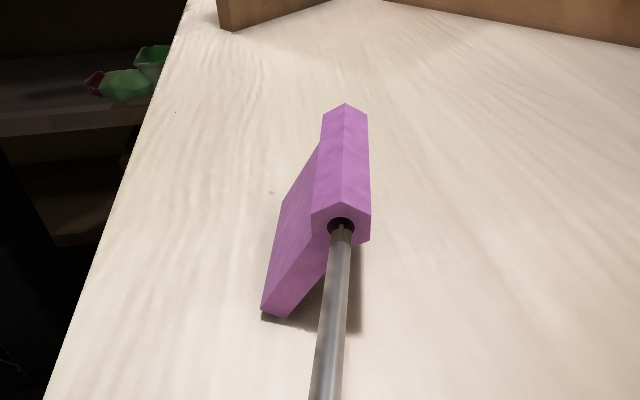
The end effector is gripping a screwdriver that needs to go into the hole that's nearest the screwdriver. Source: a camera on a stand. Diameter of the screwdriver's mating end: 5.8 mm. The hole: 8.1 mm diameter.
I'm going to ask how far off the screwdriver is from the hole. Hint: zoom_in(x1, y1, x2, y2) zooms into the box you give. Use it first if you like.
zoom_in(260, 200, 420, 360)
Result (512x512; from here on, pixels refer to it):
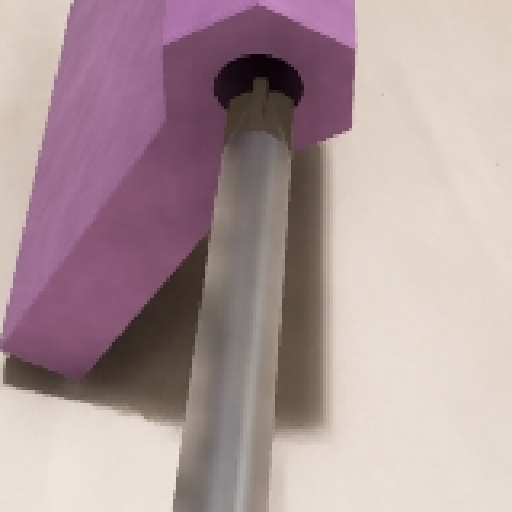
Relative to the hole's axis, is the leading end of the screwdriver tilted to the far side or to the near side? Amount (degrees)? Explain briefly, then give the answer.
Leading end at (262, 96)
30 mm back along its center line: (239, 321)
If it were straight, that would be at (252, 372)
The difference has a component of 44.9 px to the near side
At about 8.78 px/mm, that's 44.9 / 8.78 = 5.1 mm
Its back end leans asin(5.1 / 30) = 10° that way, so its leading end points to the far side
=> 10 deg to the far side
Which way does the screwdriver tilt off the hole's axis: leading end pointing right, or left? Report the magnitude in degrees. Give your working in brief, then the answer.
Leading end at (262, 96)
30 mm back along its center line: (239, 321)
If it were straight, that would be at (252, 372)
The difference has a component of 15.1 px left
At about 13.87 px/mm, that's 15.1 / 13.87 = 1.1 mm
Its back end leans asin(1.1 / 30) = 2° that way, so its leading end points right
=> 2 deg right
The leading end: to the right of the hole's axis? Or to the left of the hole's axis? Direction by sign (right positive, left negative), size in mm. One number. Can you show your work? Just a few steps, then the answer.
Leading end at (262, 96), hole at (258, 88)
Gap along the axis ≈ 1.0 mm
Pushed straight in, it lands at (263, 89)
Its miss has a component of 4.6 px right
Scale that way ≈ 11.1 px/mm
Offset = 4.6 / 11.1 = 0.4 mm
=> 0.4
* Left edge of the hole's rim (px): (213, 86)
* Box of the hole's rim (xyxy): [213, 54, 303, 121]
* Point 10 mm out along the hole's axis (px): (255, 167)
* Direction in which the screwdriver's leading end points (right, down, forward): [0.10, -0.47, 0.87]
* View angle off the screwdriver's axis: 32 deg
